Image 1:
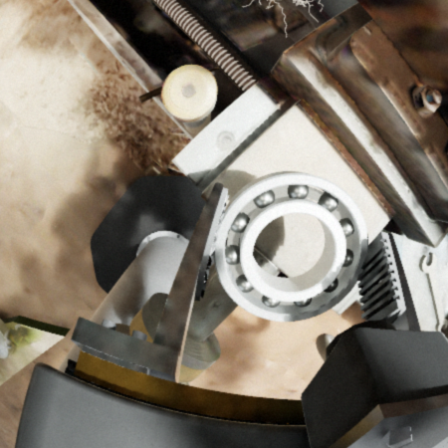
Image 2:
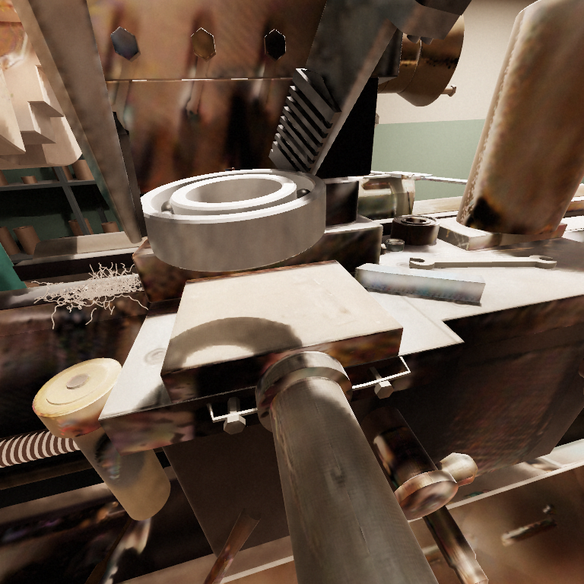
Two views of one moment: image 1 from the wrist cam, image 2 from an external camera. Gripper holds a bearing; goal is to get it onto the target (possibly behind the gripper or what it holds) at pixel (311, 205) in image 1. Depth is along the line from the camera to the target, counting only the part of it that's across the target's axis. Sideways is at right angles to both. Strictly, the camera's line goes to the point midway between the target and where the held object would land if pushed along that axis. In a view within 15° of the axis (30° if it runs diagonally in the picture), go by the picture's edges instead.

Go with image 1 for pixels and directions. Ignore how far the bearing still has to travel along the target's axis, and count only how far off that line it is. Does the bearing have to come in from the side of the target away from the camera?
No
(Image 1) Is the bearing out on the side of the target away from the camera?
No
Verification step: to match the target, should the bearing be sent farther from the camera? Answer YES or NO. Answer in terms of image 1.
YES
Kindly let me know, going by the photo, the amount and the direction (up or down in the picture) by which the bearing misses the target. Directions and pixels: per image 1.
Down, 25.1 mm
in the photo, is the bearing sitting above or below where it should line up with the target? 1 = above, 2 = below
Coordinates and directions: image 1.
2
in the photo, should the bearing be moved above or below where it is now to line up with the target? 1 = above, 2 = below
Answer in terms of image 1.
1
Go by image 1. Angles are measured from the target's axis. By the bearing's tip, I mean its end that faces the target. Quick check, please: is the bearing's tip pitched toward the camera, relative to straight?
No
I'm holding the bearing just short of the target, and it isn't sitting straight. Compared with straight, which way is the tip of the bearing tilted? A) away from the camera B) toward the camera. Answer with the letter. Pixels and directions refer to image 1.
A
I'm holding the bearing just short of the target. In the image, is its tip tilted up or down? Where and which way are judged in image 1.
Up
